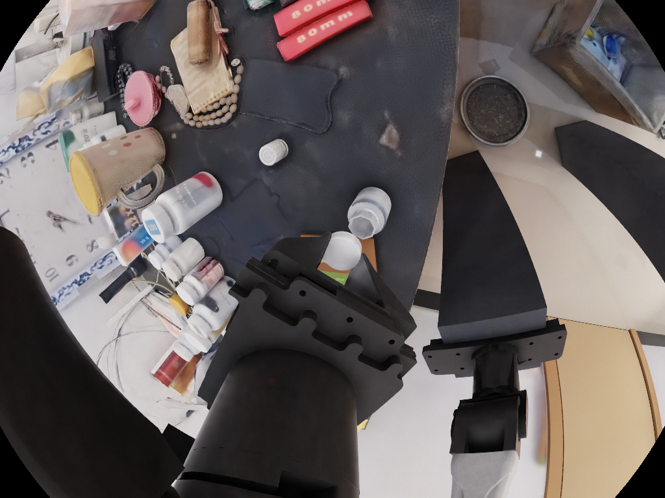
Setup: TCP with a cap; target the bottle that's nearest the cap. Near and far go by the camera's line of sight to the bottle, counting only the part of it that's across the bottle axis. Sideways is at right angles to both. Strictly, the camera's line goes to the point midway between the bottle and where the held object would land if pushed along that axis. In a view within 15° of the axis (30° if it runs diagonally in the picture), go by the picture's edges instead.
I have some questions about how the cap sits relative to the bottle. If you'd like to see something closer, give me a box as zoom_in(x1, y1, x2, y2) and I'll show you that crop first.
zoom_in(300, 190, 400, 290)
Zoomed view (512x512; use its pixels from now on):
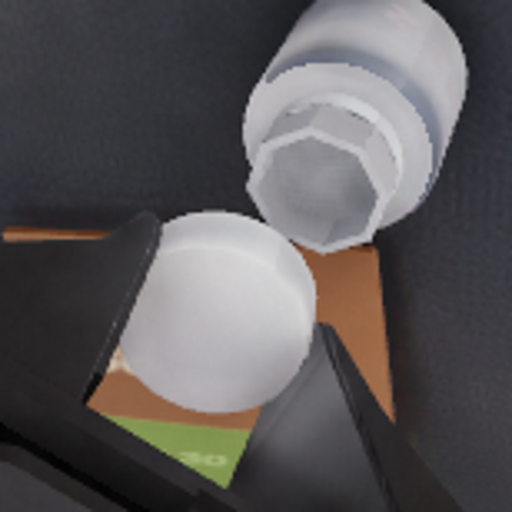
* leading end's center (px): (221, 292)
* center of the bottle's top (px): (316, 192)
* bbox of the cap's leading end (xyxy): [129, 206, 316, 371]
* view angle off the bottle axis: 35°
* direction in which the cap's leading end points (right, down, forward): [0.18, -0.51, 0.84]
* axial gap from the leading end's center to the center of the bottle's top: 20.2 mm
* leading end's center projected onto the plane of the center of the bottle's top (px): (264, 217)
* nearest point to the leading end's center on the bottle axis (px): (277, 267)
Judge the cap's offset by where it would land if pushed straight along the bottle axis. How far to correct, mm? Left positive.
-5.2 mm
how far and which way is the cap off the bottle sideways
5.2 mm left
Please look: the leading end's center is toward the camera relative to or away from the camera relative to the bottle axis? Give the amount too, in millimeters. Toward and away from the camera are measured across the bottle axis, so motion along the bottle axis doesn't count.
8.7 mm away
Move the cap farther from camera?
No
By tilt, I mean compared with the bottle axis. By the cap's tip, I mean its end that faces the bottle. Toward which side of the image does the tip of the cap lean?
Left
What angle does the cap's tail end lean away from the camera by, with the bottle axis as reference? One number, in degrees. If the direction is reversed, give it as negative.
-9
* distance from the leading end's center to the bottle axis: 10.1 mm
